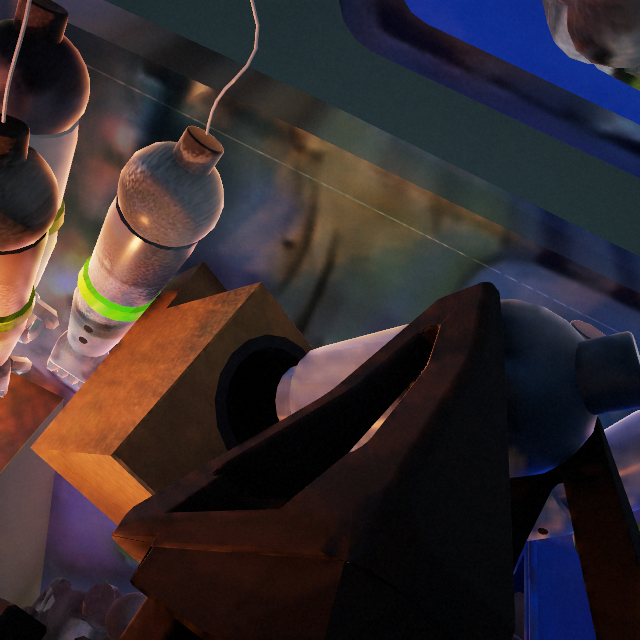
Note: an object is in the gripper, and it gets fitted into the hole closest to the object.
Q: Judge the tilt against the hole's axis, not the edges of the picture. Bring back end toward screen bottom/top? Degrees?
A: Toward screen bottom, 2°
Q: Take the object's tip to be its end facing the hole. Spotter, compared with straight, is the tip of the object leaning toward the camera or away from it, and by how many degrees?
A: Toward the camera, 2°
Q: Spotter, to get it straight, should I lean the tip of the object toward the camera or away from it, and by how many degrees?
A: Away from the camera, 2°
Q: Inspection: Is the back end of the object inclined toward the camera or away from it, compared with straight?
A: The back end is inclined 2° away from the camera.
